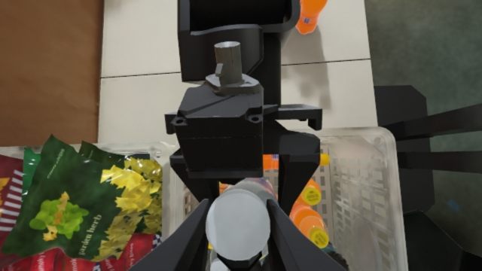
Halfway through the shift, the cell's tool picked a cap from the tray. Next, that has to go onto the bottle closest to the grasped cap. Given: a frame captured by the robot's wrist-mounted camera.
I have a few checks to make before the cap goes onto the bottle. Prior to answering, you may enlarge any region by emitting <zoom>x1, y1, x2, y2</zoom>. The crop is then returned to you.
<zoom>150, 111, 310, 271</zoom>
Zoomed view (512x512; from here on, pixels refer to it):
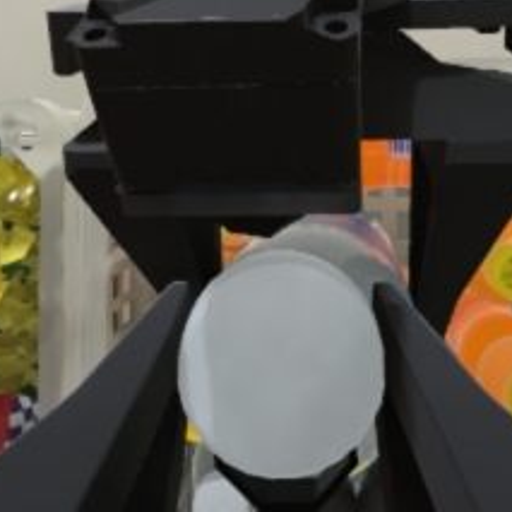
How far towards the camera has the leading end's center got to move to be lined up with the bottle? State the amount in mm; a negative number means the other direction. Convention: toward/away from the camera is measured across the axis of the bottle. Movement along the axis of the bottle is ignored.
-14.6
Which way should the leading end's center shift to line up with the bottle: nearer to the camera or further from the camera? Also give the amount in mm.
14.6 mm further
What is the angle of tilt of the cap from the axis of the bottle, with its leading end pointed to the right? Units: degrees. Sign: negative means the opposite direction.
-5.4
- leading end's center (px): (282, 345)
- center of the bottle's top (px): (283, 435)
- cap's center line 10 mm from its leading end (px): (281, 367)
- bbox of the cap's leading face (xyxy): [187, 249, 376, 443]
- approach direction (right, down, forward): [0.09, 0.10, 0.99]
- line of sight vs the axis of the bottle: 23.3 degrees
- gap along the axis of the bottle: 3.9 mm
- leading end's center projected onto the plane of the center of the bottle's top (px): (284, 337)
